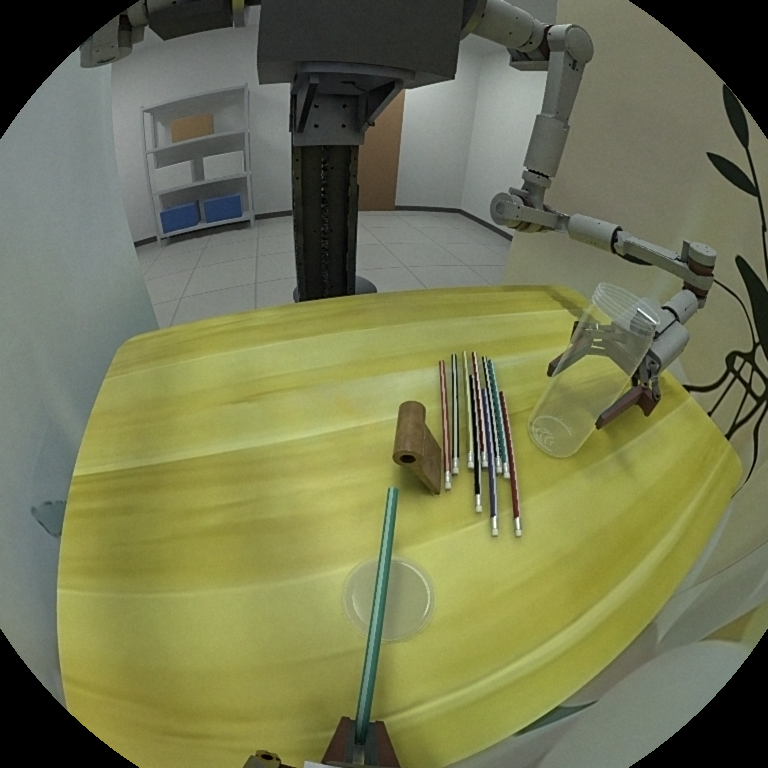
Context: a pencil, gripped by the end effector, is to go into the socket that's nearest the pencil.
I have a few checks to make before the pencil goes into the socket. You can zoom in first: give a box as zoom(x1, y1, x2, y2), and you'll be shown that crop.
zoom(320, 420, 450, 550)
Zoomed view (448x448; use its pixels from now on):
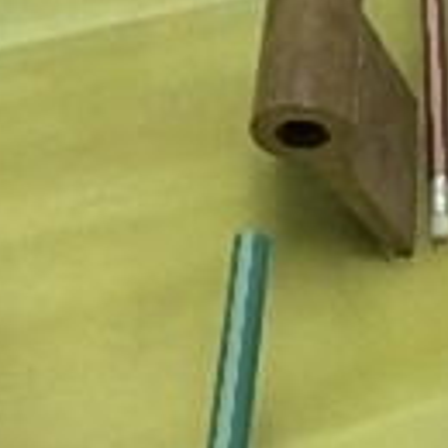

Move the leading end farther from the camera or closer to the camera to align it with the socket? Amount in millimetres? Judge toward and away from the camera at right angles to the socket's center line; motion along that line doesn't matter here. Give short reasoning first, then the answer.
Leading end at (252, 240), socket at (302, 134)
Gap along the axis ≈ 31.9 mm
Pushed straight in, it lands at (269, 109)
Its miss has a component of 21.6 px closer to the camera
Scale that way ≈ 2.53 px/mm
Offset = 21.6 / 2.53 = 8.5 mm
=> farther, 8.5 mm
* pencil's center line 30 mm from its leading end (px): (236, 377)
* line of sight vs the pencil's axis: 60 degrees
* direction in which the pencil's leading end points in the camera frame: [0.11, -0.64, 0.76]
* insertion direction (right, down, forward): [0.13, -0.68, 0.72]
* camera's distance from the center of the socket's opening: 24.1 cm
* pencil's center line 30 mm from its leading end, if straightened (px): (234, 379)
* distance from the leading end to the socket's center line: 11.5 mm
